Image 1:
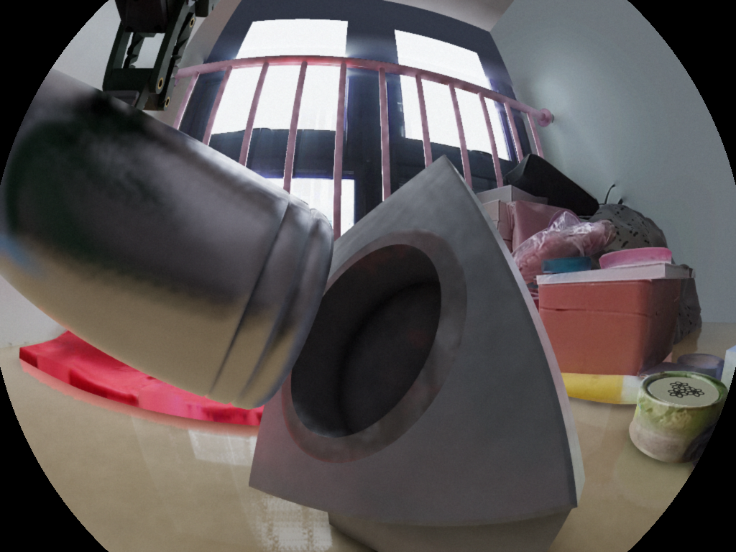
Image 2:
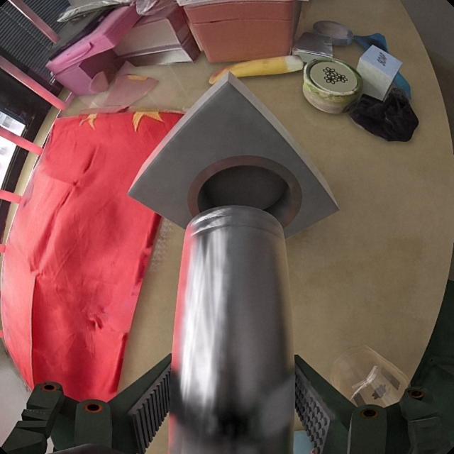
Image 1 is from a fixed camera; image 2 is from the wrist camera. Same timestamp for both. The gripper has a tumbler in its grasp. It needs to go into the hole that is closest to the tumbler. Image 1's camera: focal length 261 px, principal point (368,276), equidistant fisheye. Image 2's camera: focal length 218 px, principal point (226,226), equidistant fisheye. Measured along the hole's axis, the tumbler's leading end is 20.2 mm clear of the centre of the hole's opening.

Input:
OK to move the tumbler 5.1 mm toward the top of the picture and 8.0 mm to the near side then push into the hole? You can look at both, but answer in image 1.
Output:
Not yet. Tilt the tumbler's tail end 7° toward the top of the picture, pivoting on its leading end. Then make that move, and push it straight in.
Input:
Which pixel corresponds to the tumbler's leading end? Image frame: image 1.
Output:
(280,310)
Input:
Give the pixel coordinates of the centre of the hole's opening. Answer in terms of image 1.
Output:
(349,331)
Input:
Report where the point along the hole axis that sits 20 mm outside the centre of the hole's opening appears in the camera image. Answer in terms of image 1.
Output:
(296,299)
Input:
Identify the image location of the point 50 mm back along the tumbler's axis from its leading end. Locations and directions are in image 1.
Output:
(135,237)
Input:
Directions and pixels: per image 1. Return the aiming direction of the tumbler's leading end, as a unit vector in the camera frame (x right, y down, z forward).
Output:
[0.76, 0.42, 0.49]
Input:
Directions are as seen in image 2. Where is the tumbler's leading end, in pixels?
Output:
(234,233)
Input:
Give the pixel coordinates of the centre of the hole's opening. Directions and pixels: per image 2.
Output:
(245,205)
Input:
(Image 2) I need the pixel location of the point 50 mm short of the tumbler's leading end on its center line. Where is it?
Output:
(233,310)
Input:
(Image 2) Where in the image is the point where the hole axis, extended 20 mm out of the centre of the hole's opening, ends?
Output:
(246,227)
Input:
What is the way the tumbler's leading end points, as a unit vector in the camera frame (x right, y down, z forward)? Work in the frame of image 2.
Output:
[0.02, -0.84, 0.55]
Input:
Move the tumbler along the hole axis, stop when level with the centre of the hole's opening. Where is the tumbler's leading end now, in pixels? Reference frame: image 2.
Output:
(234,211)
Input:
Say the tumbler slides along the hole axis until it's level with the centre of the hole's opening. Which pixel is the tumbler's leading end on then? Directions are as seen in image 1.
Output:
(330,338)
